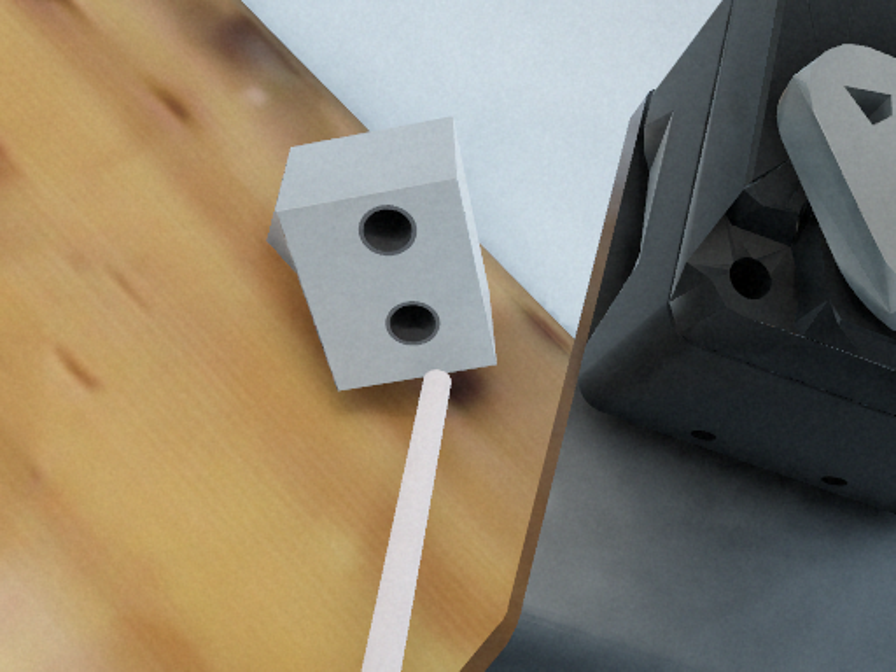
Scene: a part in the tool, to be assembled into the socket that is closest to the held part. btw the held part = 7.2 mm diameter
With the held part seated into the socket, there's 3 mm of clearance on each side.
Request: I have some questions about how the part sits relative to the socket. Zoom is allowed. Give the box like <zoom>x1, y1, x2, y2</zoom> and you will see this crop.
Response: <zoom>300, 250, 500, 450</zoom>
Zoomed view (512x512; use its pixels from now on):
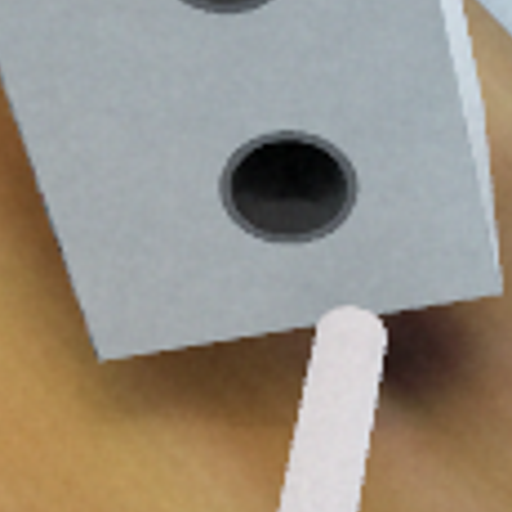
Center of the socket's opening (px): (288, 188)
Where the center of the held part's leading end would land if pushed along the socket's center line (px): (348, 176)
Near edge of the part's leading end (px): (352, 304)
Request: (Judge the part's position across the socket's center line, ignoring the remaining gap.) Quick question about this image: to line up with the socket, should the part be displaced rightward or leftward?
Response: It should be displaced leftward.
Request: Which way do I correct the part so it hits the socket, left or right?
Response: left
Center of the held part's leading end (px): (352, 332)
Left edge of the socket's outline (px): (230, 188)
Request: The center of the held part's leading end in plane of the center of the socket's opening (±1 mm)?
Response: No
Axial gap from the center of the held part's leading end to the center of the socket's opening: 27.5 mm
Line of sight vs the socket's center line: 36 degrees
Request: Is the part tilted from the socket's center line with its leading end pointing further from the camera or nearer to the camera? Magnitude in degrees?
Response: Further, 1 degree
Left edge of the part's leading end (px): (317, 329)
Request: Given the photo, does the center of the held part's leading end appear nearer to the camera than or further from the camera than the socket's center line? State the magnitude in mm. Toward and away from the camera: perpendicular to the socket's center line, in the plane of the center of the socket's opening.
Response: Nearer, 1.7 mm
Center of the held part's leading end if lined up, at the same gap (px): (287, 345)
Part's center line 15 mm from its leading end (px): (334, 426)
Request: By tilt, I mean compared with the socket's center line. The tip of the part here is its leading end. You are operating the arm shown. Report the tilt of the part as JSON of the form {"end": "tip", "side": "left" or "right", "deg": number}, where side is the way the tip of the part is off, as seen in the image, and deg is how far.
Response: {"end": "tip", "side": "right", "deg": 8}
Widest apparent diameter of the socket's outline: 117 px
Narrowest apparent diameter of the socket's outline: 95 px
